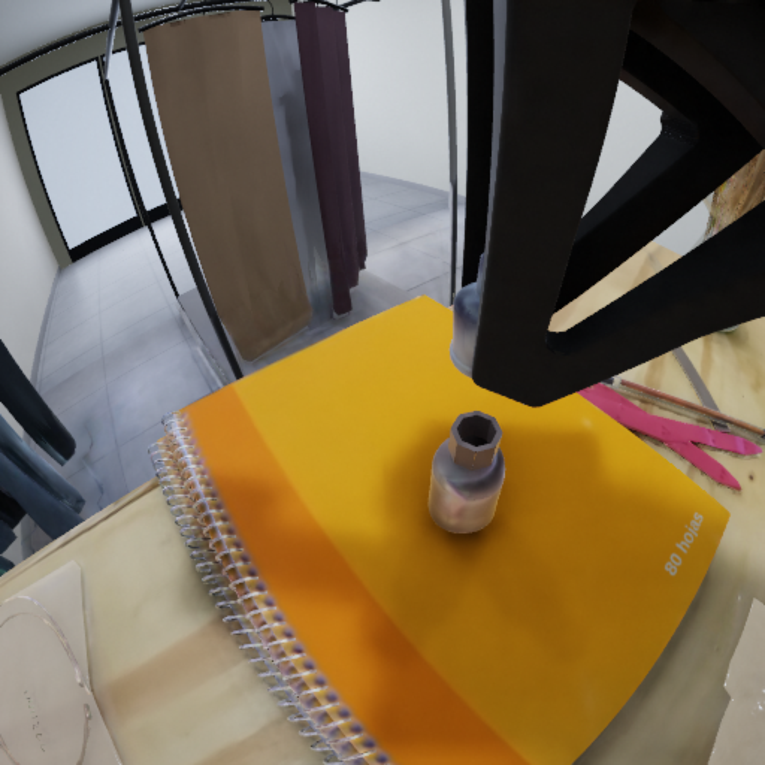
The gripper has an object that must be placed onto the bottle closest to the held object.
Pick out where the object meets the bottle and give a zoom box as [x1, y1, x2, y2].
[360, 290, 560, 490]
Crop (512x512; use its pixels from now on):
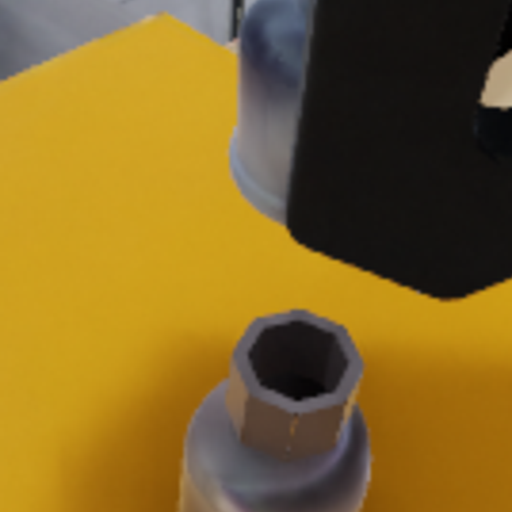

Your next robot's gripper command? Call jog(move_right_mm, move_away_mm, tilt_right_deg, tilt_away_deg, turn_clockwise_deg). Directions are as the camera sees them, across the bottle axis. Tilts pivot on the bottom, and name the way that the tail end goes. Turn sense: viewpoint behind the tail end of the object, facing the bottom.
jog(-0.3, -0.5, 3, 1, 0)
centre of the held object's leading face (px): [336, 165]
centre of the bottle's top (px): [298, 358]
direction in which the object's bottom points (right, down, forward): [0.11, 0.71, 0.70]
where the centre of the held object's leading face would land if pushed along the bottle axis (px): [301, 355]
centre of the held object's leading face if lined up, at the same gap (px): [332, 168]
